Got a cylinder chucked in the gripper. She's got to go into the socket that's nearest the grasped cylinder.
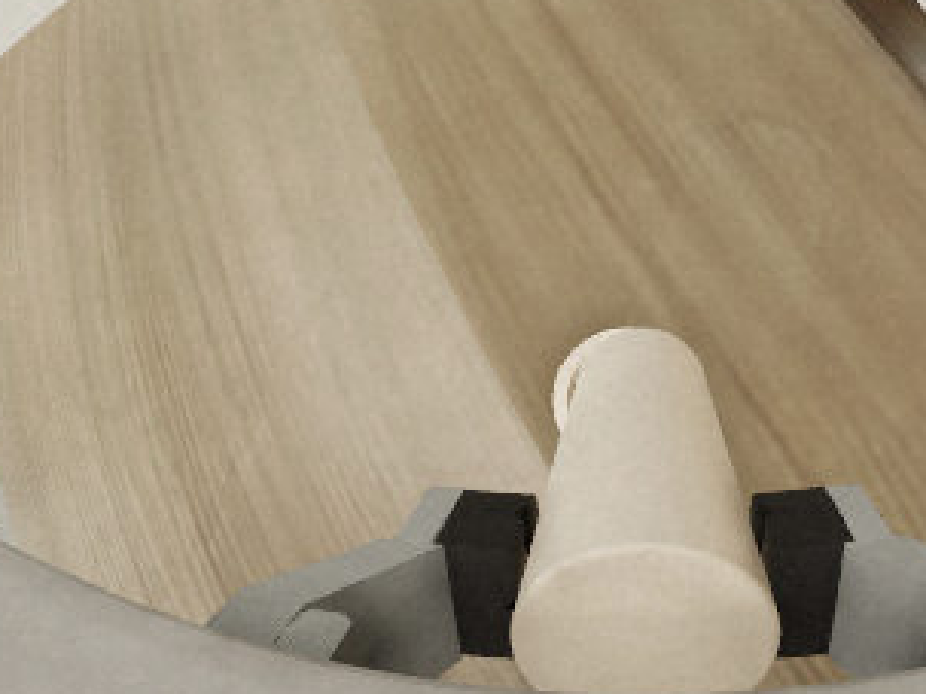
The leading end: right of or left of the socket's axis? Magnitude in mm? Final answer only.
4 mm right

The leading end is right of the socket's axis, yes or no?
yes

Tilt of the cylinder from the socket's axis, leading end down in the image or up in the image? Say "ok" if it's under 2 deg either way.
up

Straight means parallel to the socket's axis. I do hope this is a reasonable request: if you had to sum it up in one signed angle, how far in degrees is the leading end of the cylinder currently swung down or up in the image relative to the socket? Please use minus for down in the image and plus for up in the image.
+25.3°

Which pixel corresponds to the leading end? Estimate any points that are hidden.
(640, 387)

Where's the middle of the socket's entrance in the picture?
(626, 399)

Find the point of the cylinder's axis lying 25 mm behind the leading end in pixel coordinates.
(640, 430)

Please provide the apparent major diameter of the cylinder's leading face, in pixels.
127

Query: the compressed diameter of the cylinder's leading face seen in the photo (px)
118

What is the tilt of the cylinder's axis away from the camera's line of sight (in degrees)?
20.1

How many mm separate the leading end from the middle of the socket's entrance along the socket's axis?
Unclear when looking along the axis: probably 21 to 41 mm. A side view would help.

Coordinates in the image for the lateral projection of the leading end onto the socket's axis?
(624, 391)

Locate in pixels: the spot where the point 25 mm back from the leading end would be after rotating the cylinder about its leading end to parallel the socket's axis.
(641, 376)

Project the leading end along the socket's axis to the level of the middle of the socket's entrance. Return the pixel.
(640, 396)
